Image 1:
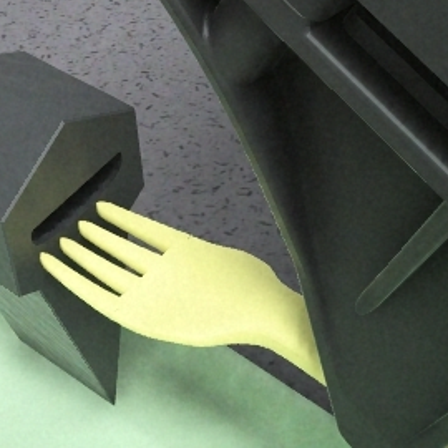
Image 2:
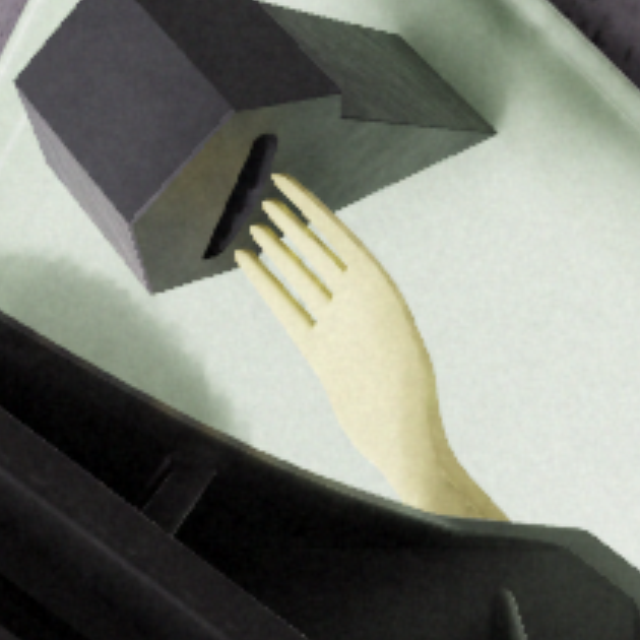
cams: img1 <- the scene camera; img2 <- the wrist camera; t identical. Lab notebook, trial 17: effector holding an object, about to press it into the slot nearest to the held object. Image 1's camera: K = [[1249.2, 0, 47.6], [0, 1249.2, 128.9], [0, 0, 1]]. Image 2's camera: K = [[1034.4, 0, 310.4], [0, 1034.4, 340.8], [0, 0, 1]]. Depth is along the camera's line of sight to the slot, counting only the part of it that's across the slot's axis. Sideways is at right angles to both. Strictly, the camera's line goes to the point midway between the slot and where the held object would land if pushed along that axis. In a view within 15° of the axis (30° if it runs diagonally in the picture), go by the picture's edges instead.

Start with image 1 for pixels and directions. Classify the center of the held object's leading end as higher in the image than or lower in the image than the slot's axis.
Lower
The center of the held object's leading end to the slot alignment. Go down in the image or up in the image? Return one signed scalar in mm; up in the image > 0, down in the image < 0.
6.3
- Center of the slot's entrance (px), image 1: (78, 202)
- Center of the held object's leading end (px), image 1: (70, 232)
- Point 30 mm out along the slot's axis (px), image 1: (188, 267)
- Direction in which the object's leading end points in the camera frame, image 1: [-0.72, -0.40, 0.57]
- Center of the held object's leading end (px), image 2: (259, 213)
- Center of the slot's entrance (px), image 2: (244, 197)
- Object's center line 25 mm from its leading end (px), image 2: (350, 316)
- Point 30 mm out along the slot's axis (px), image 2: (356, 327)
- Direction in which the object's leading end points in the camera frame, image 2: [-0.62, -0.72, 0.33]
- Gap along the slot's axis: 0.7 mm
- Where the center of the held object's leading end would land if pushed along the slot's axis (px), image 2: (257, 210)
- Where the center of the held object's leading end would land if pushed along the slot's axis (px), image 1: (68, 231)
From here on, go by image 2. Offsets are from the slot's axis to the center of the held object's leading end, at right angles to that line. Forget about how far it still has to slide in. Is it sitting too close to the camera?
No
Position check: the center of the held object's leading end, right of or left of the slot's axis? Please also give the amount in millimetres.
0.3 mm right
